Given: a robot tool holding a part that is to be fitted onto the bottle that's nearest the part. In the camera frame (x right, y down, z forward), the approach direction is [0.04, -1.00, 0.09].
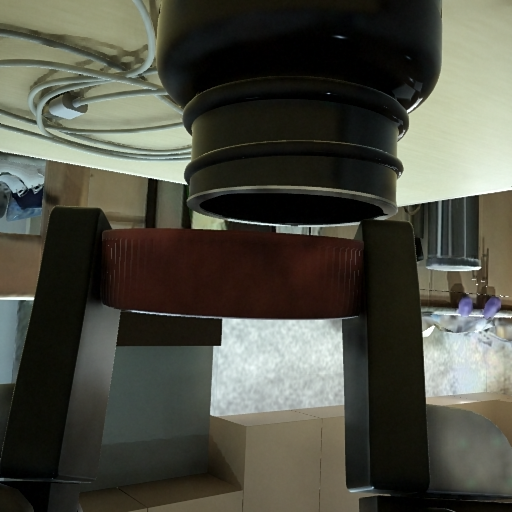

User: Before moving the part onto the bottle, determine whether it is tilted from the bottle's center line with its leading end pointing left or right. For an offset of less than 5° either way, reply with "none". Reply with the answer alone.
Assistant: none
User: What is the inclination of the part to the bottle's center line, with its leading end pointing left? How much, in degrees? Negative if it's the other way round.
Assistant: 0
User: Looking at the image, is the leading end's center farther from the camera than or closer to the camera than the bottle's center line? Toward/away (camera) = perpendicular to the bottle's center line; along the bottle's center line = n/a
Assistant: closer
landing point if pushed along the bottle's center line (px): (238, 203)
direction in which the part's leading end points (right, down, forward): [0.04, -1.00, 0.02]
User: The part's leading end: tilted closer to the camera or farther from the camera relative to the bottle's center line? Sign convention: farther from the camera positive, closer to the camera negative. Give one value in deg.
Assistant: -4
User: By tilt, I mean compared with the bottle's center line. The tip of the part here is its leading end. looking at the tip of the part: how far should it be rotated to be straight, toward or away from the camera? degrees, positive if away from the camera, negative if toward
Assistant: +4°
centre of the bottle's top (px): (290, 211)
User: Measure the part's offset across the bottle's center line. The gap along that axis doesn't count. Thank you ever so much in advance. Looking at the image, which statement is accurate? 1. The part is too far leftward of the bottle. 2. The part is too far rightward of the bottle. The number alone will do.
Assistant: 1
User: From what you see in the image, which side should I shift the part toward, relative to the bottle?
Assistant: The right
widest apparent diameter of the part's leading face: 266 px
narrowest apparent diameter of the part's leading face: 14 px
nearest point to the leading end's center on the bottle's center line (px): (289, 245)
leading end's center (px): (236, 238)
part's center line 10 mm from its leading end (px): (233, 302)
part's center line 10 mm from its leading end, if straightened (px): (233, 302)
